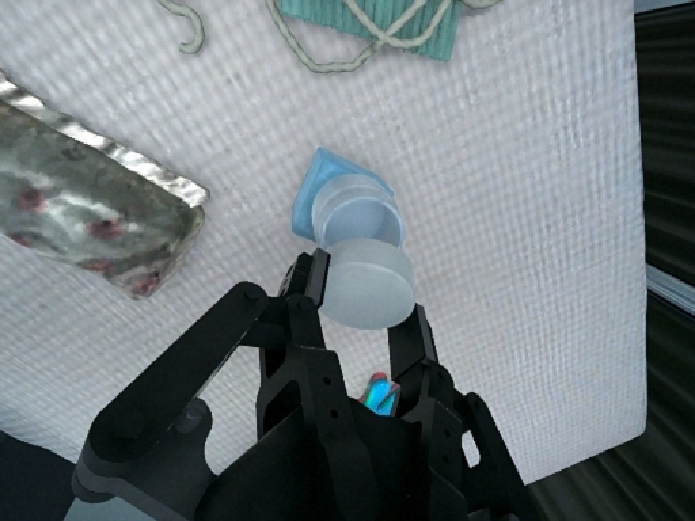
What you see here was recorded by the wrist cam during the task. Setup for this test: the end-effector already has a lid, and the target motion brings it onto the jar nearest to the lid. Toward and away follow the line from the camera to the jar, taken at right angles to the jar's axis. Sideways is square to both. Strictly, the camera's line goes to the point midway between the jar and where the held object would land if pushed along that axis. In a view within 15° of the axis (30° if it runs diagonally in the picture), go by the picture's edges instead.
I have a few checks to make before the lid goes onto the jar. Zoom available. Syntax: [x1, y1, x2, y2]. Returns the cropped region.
[280, 150, 470, 340]
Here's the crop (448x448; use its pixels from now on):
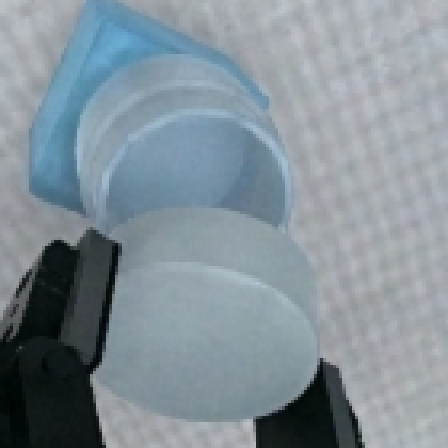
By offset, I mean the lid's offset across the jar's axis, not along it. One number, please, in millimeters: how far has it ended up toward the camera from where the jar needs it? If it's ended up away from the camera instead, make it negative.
-15 mm
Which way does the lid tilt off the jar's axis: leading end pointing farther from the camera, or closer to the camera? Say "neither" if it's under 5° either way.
closer
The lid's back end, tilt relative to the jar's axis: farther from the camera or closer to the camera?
farther
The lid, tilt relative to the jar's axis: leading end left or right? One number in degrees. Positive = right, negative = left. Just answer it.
21
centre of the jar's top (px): (197,206)
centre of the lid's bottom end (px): (203,290)
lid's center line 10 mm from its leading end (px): (198,324)
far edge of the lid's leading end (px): (241,360)
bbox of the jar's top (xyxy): [95, 108, 295, 294]
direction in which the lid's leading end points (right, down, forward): [0.15, -0.69, 0.71]
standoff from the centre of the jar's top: 10 mm
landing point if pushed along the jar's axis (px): (195,269)
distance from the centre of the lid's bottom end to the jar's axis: 16 mm
